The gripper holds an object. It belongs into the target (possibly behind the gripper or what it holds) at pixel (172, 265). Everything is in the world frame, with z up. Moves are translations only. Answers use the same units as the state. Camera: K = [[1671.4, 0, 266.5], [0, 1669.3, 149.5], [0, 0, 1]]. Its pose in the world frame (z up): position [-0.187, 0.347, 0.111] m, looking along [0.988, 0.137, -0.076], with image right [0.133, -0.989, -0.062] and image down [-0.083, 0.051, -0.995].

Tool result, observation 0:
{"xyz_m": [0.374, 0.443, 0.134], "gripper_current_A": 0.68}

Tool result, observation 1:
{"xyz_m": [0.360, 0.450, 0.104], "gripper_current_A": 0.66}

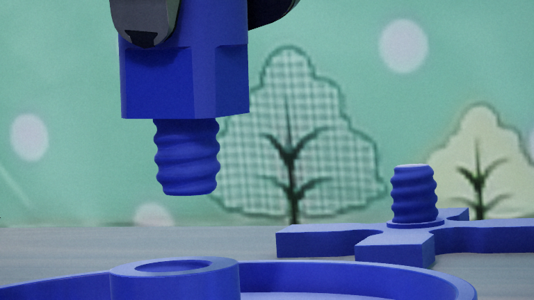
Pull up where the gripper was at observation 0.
[0.374, 0.443, 0.134]
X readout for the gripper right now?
0.360
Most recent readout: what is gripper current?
0.66 A
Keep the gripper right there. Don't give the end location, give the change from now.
[0.000, 0.000, 0.000]
